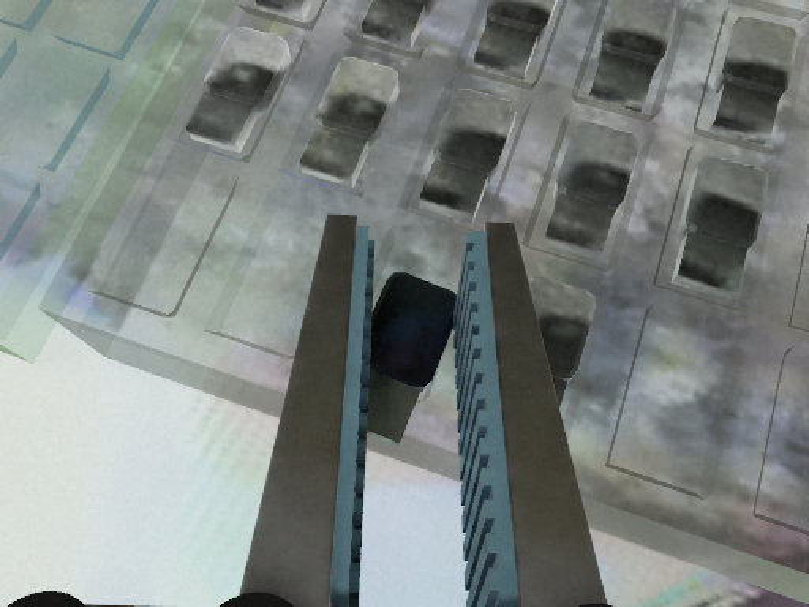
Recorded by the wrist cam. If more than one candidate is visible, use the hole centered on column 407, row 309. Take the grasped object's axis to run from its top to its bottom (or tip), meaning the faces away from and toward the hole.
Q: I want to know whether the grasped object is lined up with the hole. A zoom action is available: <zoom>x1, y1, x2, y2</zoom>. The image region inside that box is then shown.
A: <zoom>200, 147, 660, 607</zoom>
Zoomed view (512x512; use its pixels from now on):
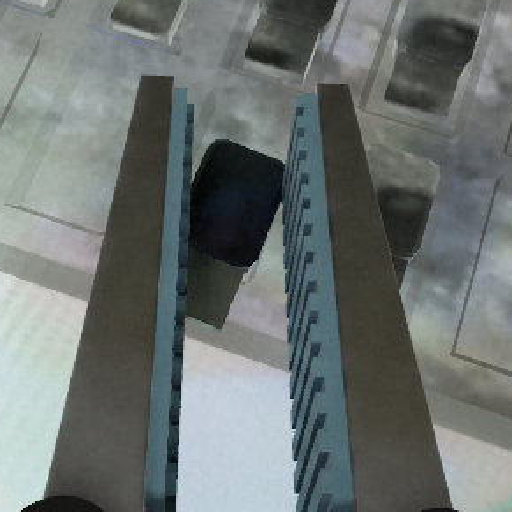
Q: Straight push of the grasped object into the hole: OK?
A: Not yet. Tilt the grasped object's top 3° to the left and 4° further from the camera, pivoting on its bottom. Twist it 2° anticlockwise, as seen from its top. Shift the grasped object 2.9 mm to the right and 12.7 mm further from the camera. Then guide it straight in.
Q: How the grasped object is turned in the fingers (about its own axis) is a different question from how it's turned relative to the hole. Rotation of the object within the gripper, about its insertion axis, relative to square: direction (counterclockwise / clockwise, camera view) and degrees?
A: clockwise, 20°
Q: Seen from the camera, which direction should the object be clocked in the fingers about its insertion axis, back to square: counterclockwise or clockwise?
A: counterclockwise
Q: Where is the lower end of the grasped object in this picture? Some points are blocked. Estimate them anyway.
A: (219, 238)
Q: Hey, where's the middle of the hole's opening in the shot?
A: (230, 181)
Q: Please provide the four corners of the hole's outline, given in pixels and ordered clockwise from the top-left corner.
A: (211, 83), (311, 114), (250, 287), (144, 251)
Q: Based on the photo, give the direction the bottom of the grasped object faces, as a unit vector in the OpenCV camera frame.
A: [-0.03, 0.29, 0.96]
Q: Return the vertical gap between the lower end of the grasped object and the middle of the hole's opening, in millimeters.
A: 7.7 mm
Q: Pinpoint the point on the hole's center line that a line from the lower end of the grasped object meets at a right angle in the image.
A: (229, 165)
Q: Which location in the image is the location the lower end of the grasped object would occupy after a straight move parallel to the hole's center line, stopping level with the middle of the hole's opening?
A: (221, 250)
